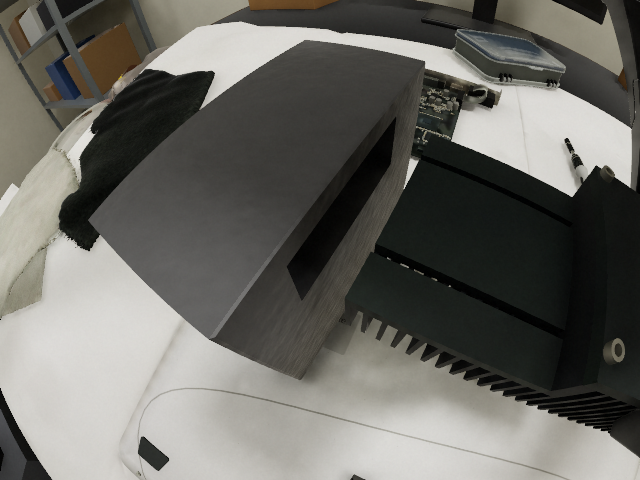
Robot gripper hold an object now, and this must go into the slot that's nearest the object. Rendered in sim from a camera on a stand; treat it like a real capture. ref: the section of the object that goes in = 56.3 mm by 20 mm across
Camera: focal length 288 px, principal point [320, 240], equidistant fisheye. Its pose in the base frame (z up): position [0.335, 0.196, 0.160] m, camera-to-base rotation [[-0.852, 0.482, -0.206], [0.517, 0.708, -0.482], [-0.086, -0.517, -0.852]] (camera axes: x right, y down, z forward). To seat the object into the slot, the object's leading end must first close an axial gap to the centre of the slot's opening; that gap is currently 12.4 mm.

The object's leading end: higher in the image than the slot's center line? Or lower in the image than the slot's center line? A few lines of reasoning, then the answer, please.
Leading end at [395, 221], slot at [354, 200]
Gap along the axis ≈ 12.4 mm
Pushed straight in, it lands at [354, 203]
Its miss has a component of 3.1 px down in the image
Scale that way ≈ 3.63 px/mm
Offset = 3.1 / 3.63 = 0.9 mm
=> lower
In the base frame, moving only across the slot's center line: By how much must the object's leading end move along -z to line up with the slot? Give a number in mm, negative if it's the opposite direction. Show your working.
Move down in the image ≈ -0.9 mm, along [0.72, 0.37, -0.58]
Move farther from the camera ≈ -1.4 mm, along [-0.52, -0.27, -0.81]
z: -0.9 × -0.58 + -1.4 × -0.81 = 1.7 mm
=> -1.7
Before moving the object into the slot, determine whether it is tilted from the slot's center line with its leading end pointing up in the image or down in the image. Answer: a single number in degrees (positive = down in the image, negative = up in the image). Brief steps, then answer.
Leading end at [395, 221]
50 mm back along its center line: [555, 294]
If it were straight, that would be at [553, 297]
The difference has a component of 3.3 px up in the image
At about 3.73 px/mm, that's 3.3 / 3.73 = 0.9 mm
Its back end leans asin(0.9 / 50) = 1° that way, so its leading end points down in the image
=> 1
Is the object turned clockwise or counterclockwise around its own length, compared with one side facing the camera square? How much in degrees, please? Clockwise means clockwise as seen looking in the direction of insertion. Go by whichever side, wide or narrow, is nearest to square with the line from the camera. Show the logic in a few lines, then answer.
Across its leading end, its midline runs from [345, 312] to [426, 158]
Square to the camera, that would run from [354, 313] to [430, 126]
So it's rolled about 35° clockwise
=> clockwise, 35°
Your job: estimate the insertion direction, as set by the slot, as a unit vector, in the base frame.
[0.46, -0.89, 0.00]
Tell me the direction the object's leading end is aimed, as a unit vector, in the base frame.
[0.47, -0.88, -0.01]
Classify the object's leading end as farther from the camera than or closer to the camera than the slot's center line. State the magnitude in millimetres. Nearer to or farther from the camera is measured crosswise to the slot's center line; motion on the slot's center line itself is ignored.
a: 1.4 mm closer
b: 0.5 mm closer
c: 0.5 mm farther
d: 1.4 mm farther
d
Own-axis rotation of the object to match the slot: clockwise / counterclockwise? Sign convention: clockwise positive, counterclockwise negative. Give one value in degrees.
0
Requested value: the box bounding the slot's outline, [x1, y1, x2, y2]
[286, 115, 396, 301]
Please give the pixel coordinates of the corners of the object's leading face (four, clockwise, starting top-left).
[431, 134], [421, 179], [345, 323], [344, 298]
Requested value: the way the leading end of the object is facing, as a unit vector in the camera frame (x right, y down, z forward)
[-0.86, -0.39, 0.34]
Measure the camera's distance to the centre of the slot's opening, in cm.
7.9 cm
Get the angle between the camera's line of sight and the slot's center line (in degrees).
73°
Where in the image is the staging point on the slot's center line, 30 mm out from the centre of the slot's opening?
[457, 245]
